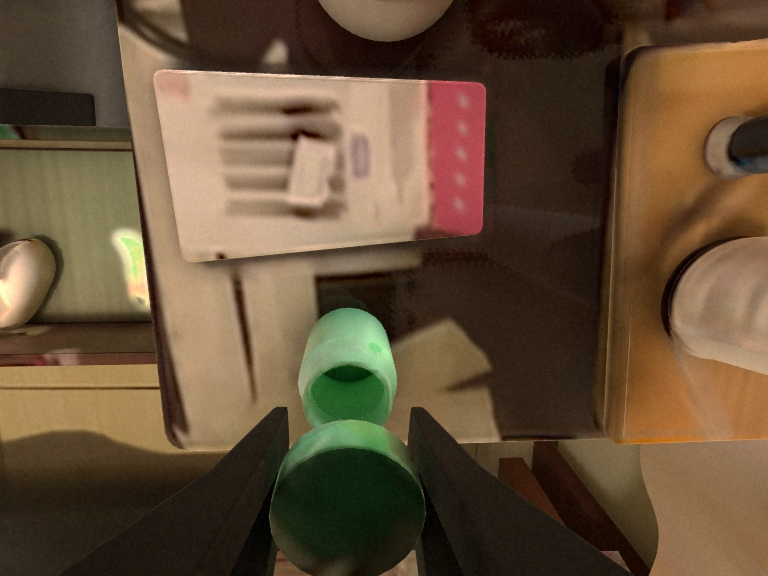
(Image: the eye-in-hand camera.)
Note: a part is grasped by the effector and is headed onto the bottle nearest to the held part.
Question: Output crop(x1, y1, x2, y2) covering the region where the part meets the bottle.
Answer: crop(150, 266, 460, 576)
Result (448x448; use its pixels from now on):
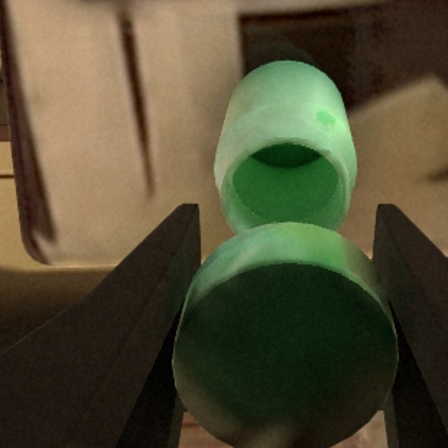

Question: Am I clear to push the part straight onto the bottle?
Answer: Not yet. Shift the part 2.1 mm toward the camera. Then push it straight on.

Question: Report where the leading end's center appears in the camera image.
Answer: (286, 312)

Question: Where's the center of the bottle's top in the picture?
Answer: (286, 198)

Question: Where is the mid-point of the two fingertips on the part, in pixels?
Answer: (288, 232)

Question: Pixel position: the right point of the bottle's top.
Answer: (351, 197)

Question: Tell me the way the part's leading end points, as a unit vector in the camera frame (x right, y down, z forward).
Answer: [-0.07, -0.22, 0.97]

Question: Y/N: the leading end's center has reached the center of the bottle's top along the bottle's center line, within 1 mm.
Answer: No

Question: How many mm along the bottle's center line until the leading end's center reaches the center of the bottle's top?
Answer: 32.0 mm

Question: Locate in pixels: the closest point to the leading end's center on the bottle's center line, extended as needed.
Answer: (285, 300)

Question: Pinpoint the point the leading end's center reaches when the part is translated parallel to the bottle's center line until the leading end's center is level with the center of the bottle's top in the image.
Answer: (286, 208)
